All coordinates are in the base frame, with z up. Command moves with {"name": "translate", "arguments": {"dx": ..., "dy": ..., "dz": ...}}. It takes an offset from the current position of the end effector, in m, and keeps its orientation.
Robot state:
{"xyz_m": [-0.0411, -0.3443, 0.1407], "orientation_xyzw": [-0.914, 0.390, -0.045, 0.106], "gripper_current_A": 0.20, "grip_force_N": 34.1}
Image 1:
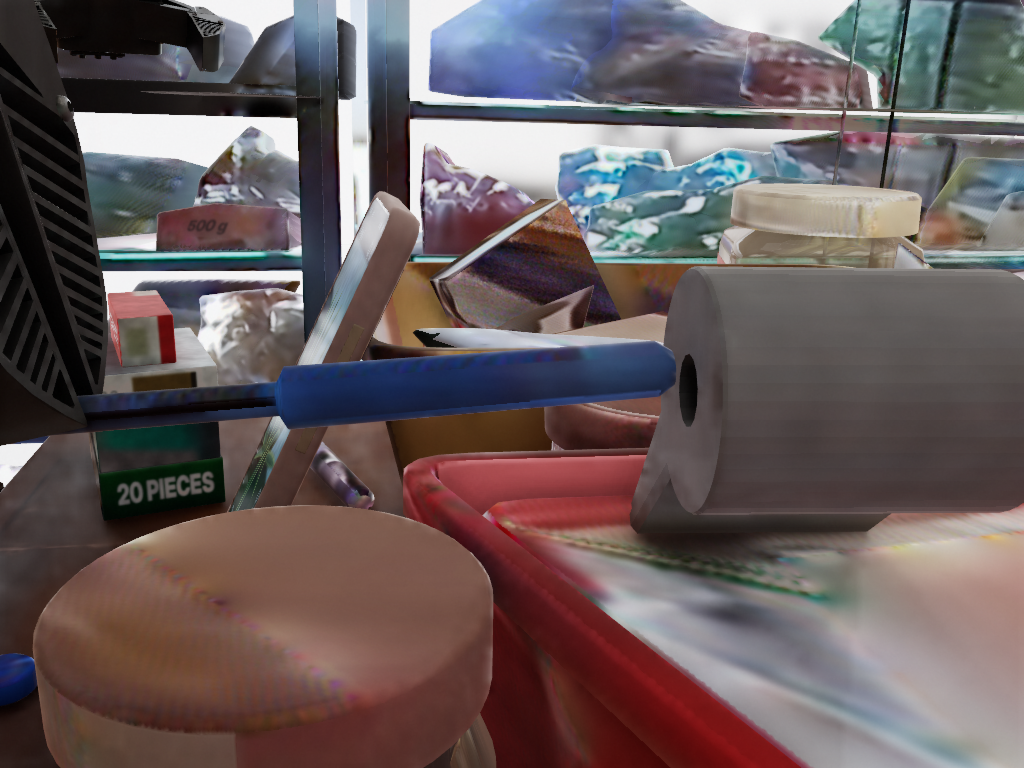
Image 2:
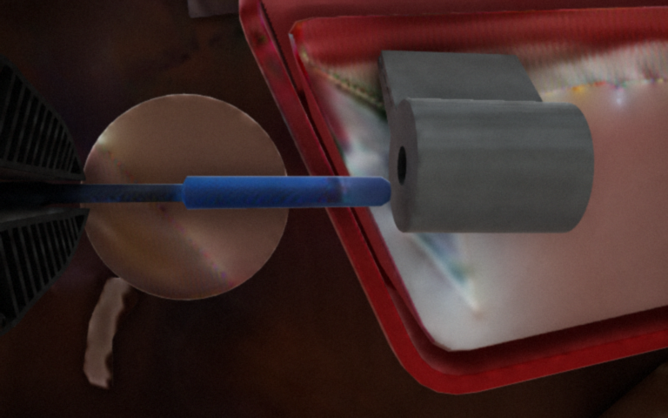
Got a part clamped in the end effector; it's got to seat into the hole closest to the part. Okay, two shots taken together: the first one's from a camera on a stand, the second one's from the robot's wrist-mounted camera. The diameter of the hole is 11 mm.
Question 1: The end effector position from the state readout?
[-0.0411, -0.3443, 0.1407]
